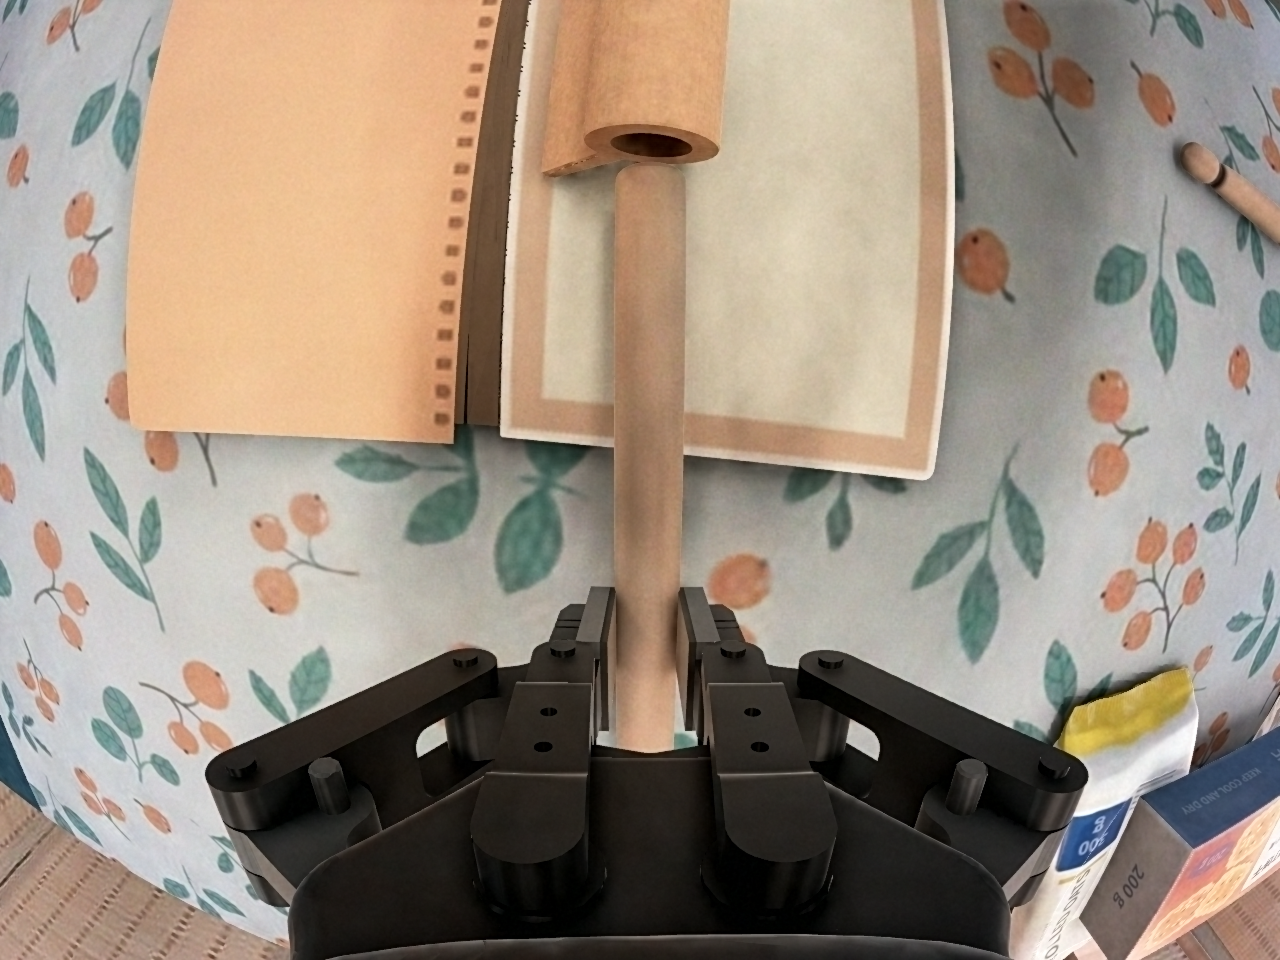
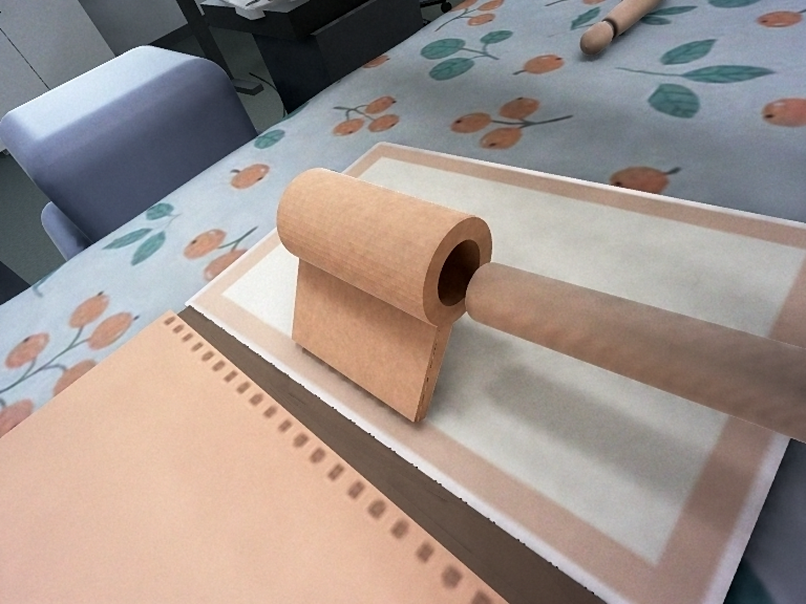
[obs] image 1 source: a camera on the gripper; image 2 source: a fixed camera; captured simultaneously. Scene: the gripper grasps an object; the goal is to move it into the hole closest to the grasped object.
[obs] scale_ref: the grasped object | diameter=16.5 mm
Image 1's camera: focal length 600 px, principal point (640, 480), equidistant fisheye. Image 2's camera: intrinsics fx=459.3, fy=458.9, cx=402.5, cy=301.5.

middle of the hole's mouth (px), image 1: (651, 145)
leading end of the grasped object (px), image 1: (651, 164)
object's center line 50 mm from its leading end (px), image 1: (649, 372)
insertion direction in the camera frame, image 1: [0.08, -0.96, -0.25]
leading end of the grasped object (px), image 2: (473, 288)
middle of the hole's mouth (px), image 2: (459, 273)
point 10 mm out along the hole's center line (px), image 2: (491, 286)
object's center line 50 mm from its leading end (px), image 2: (679, 354)
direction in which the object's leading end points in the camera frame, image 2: [-0.78, -0.30, 0.55]
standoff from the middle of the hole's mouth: 3.5 mm
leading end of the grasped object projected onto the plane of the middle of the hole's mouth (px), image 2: (462, 283)
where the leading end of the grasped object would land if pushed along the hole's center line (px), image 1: (652, 151)
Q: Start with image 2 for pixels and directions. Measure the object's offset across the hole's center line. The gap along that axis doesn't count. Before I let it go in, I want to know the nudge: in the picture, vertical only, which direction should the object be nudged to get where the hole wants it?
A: Up
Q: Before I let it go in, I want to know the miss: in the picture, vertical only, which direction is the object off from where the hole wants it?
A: Down
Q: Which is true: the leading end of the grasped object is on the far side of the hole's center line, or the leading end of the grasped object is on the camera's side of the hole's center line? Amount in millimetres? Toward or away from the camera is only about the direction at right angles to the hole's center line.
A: far side, 3.7 mm
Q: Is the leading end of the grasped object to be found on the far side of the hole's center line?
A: yes
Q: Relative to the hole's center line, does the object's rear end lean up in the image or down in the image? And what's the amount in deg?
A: up, 4°
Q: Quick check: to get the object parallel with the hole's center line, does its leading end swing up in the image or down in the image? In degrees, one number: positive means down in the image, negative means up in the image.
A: -4
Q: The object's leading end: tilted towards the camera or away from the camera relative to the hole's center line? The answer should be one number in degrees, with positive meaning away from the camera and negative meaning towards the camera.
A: -1
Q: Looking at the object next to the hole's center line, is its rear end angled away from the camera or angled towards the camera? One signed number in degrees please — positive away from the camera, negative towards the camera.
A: 1
